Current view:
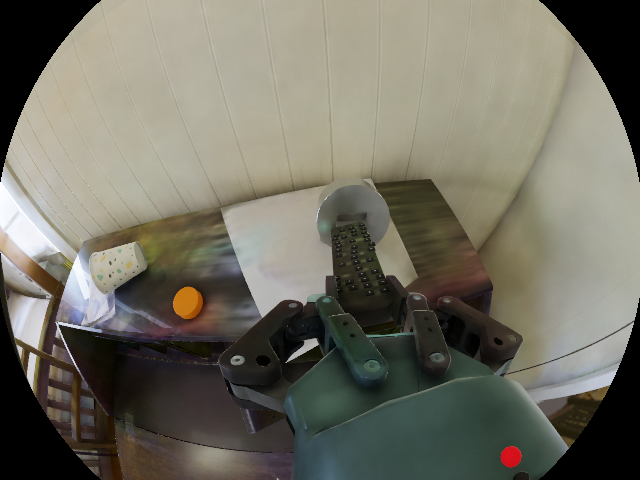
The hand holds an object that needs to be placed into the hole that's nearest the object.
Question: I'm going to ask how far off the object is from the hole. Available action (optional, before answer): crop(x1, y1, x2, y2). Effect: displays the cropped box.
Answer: crop(270, 180, 410, 320)
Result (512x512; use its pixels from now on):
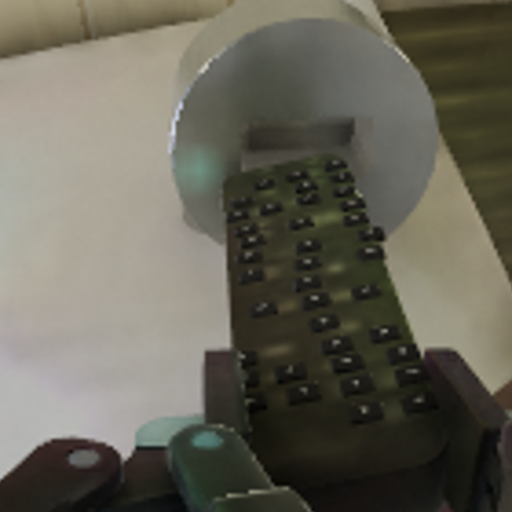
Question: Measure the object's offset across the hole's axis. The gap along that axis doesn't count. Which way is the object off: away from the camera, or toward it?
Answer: away
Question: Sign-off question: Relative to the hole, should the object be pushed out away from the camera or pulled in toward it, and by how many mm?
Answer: In toward the camera, 7 mm
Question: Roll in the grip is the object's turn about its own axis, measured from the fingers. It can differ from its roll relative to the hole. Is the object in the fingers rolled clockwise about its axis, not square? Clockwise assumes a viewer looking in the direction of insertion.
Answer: no
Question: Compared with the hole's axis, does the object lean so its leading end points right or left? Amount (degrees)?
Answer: 1° right
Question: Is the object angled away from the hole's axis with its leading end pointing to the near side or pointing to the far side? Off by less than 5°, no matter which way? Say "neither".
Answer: neither
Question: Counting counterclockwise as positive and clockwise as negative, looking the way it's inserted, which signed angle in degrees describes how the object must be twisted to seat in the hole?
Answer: -10°
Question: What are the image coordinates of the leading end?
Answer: [285, 185]
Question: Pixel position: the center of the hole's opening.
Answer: [307, 152]
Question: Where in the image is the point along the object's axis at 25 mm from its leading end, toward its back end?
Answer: [293, 220]
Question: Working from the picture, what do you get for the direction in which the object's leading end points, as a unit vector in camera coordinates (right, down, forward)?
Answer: [0.02, -0.46, 0.89]
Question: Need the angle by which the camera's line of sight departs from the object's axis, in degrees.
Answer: 26
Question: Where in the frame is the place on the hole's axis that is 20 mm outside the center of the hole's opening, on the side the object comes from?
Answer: [316, 177]
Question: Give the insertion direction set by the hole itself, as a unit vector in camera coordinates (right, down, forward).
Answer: [-0.01, -0.47, 0.88]
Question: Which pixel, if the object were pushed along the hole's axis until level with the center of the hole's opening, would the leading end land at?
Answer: [283, 178]
